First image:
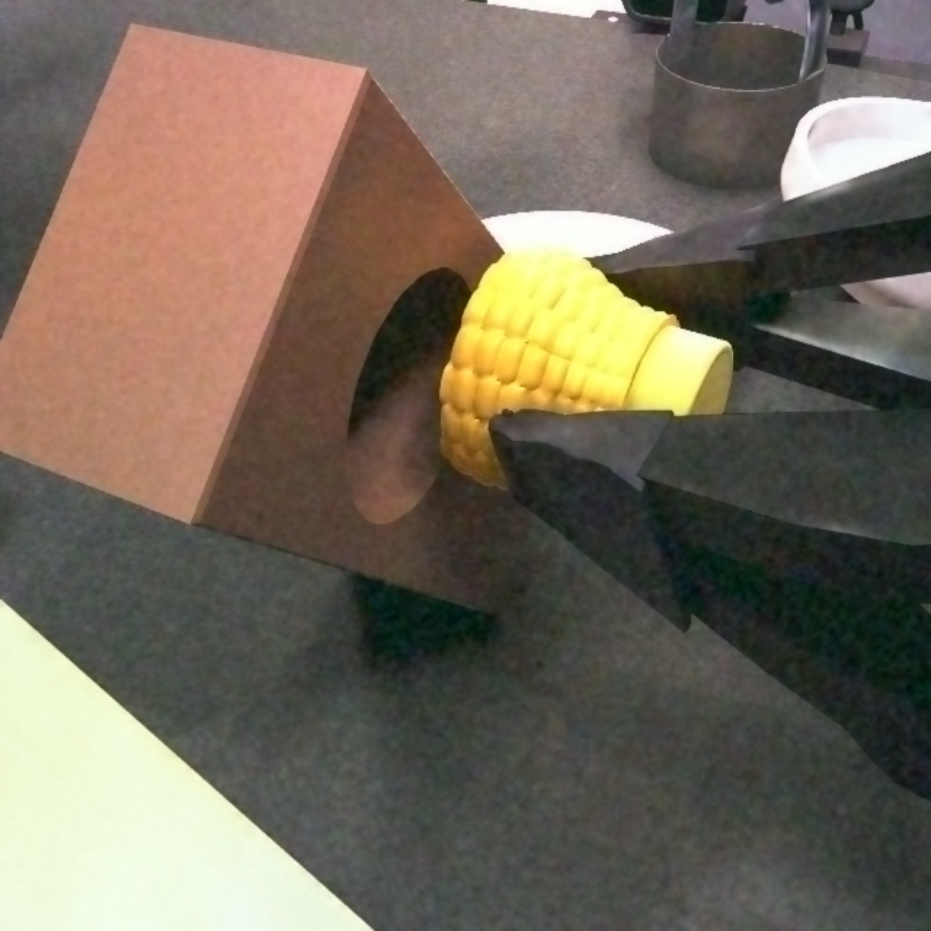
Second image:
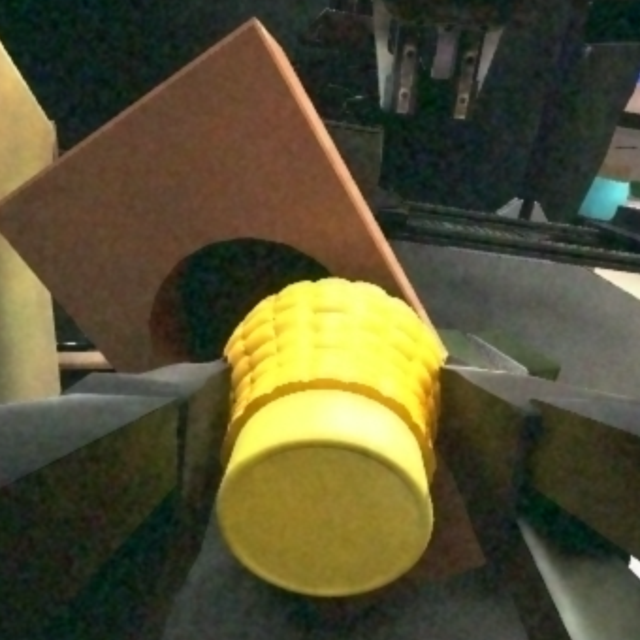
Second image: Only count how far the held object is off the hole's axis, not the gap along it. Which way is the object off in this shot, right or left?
It's off to the right.

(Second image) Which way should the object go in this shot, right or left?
It should go left.
